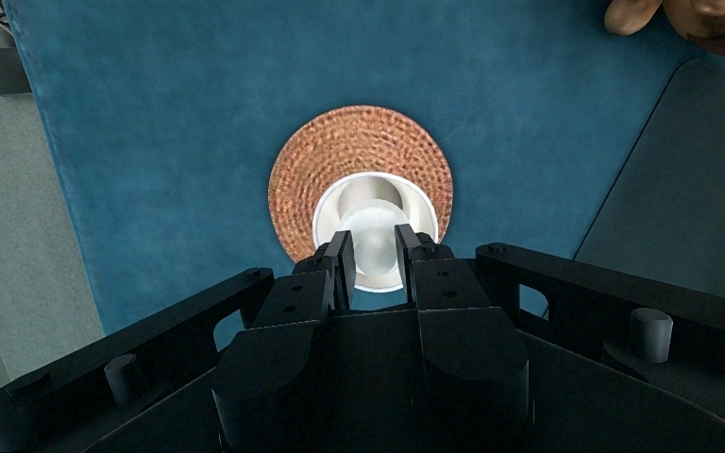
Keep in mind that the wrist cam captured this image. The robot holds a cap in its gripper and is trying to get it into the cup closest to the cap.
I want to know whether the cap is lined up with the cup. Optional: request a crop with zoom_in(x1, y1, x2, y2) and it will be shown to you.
zoom_in(240, 110, 470, 340)
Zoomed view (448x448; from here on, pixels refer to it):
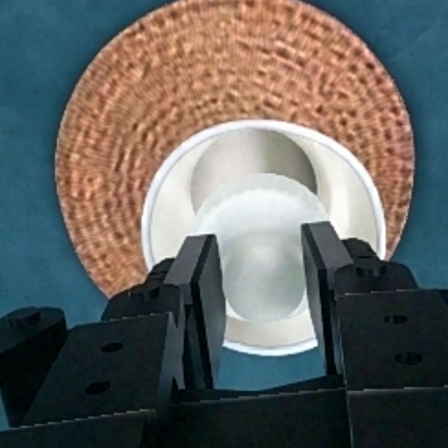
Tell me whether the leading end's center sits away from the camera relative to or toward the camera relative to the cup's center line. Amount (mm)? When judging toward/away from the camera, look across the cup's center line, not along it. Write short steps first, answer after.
Leading end at (261, 240), cup at (263, 244)
Gap along the axis ≈ 11.5 mm
Pushed straight in, it lands at (259, 229)
Its miss has a component of 15.0 px toward the camera
Scale that way ≈ 3.27 px/mm
Offset = 15.0 / 3.27 = 4.6 mm
So: Toward, 4.6 mm
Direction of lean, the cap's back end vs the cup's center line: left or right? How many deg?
Left, 4 degrees
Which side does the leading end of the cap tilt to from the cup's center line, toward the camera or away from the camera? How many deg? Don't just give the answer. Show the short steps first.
If it were straight, the cap would be seen about 16° from end-on
It's seen about 23° from end-on
Its back end leans 23 - 16 = 7° away from the camera, so its leading end points toward the camera
So: Toward, 7 degrees
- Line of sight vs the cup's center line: 17 degrees
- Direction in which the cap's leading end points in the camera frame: [0.01, -0.37, 0.93]
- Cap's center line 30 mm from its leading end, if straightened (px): (270, 276)
